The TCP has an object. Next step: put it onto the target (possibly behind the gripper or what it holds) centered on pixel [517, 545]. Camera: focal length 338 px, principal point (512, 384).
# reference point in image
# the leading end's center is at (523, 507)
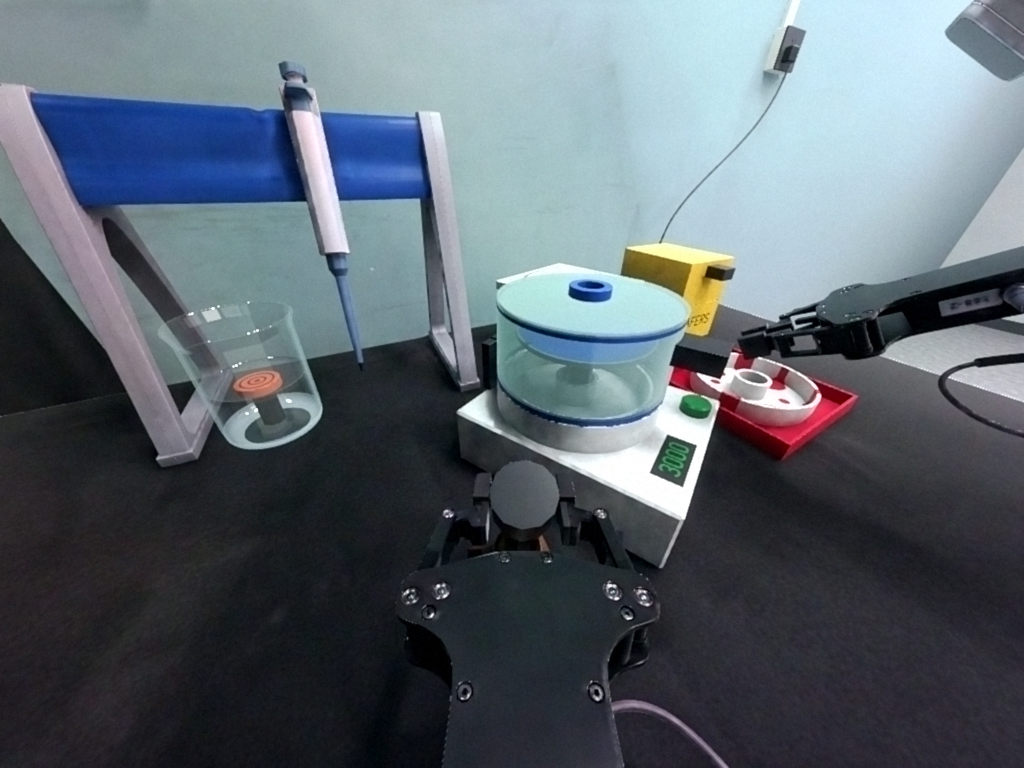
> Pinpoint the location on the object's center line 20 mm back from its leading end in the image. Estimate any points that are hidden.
(524, 494)
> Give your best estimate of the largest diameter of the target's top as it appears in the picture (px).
47 px
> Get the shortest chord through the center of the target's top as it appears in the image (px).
44 px
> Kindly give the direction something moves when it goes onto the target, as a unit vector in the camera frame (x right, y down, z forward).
[-0.01, 0.85, 0.53]
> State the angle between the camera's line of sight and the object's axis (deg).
18 deg
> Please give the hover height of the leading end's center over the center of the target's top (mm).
12 mm
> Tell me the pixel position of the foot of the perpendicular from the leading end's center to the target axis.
(518, 532)
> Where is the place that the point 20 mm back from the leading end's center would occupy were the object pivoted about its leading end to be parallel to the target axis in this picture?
(524, 481)
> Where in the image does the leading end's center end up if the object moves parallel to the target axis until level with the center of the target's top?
(522, 520)
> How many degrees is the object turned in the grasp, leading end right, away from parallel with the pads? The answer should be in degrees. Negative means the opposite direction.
0
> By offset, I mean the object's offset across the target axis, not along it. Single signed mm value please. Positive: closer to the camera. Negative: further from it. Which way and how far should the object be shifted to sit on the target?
15
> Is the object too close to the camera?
No.
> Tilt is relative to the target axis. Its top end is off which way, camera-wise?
Toward the camera.
